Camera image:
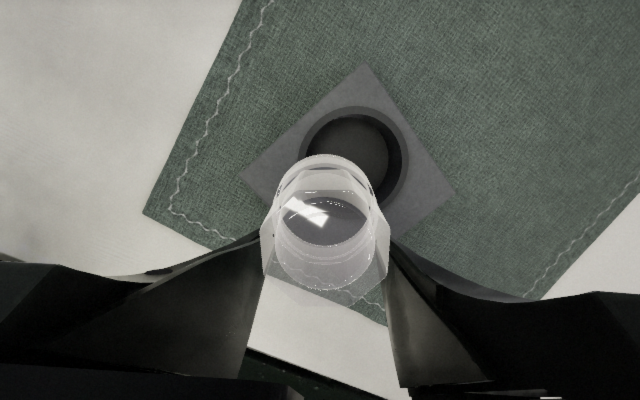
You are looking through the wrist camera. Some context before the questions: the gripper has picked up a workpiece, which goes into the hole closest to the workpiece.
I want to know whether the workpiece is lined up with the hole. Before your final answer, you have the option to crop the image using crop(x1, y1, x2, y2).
crop(210, 50, 480, 320)
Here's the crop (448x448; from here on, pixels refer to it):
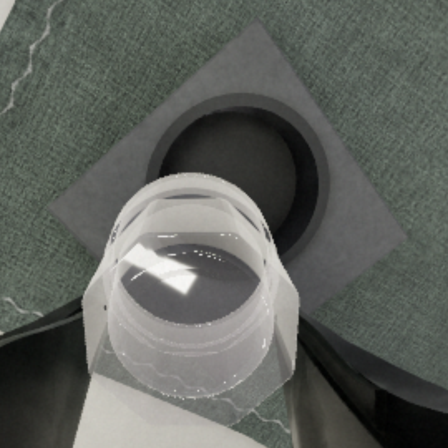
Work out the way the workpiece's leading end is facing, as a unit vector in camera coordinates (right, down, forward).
[0.02, -0.26, 0.97]
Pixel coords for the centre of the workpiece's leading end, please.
[190, 254]
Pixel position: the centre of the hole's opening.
[238, 193]
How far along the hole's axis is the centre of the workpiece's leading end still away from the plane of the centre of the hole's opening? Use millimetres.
Hard to tell when looking along the axis: about 0 to 9 mm. A look from the side would help.
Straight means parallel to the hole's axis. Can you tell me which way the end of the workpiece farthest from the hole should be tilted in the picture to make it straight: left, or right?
Right
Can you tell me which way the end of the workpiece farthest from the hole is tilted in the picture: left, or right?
Left
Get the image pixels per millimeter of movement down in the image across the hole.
2.0
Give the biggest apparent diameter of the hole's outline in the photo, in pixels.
167
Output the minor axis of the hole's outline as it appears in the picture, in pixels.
158
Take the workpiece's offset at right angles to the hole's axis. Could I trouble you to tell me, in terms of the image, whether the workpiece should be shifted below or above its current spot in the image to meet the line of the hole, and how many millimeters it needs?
Above, 30.8 mm
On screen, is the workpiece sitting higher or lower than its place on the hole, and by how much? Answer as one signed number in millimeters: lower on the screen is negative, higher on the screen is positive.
-30.8 mm
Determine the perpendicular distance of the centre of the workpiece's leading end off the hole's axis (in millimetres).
39.8
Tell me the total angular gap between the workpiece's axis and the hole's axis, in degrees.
5
